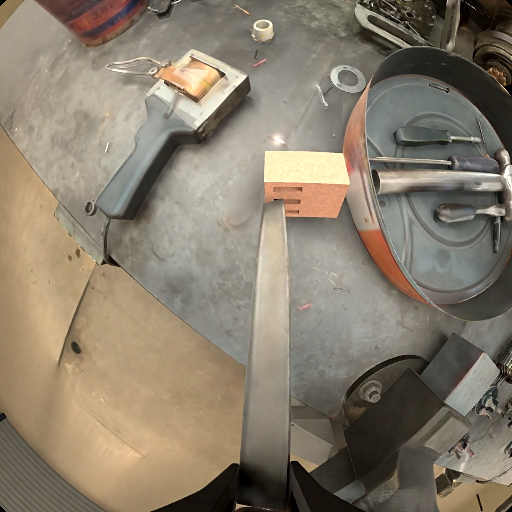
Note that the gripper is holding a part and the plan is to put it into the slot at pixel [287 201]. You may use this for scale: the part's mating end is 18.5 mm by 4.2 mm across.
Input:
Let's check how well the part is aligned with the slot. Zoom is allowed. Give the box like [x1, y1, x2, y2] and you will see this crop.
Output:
[220, 180, 330, 290]
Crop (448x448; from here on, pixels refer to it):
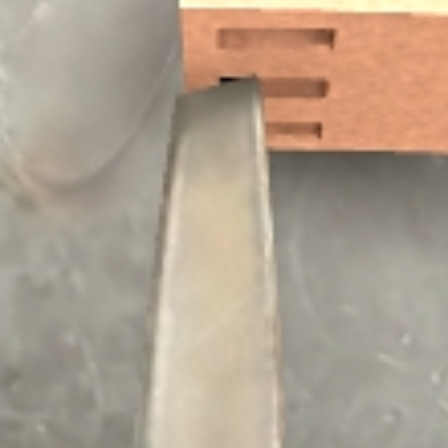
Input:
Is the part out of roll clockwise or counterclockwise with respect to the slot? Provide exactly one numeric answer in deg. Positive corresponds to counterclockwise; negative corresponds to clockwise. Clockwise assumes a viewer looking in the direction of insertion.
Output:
20
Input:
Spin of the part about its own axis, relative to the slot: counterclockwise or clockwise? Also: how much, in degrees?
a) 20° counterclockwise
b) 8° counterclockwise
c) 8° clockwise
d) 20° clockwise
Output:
a
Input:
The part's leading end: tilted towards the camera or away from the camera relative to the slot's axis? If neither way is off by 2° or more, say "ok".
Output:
Away
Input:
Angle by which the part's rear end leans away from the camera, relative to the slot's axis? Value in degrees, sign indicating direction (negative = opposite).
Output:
-15
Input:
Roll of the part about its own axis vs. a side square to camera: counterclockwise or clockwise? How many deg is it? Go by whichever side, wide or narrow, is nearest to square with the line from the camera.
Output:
Counterclockwise, 21°
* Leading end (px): [218, 92]
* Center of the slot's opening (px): [273, 88]
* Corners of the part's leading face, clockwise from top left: [174, 96], [256, 73], [262, 88], [181, 110]
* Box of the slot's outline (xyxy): [218, 77, 329, 99]
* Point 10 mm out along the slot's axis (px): [274, 131]
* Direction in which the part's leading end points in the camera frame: [0.06, -0.78, 0.62]
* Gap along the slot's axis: 2.5 mm
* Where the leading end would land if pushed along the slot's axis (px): [218, 81]
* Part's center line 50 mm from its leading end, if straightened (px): [214, 336]
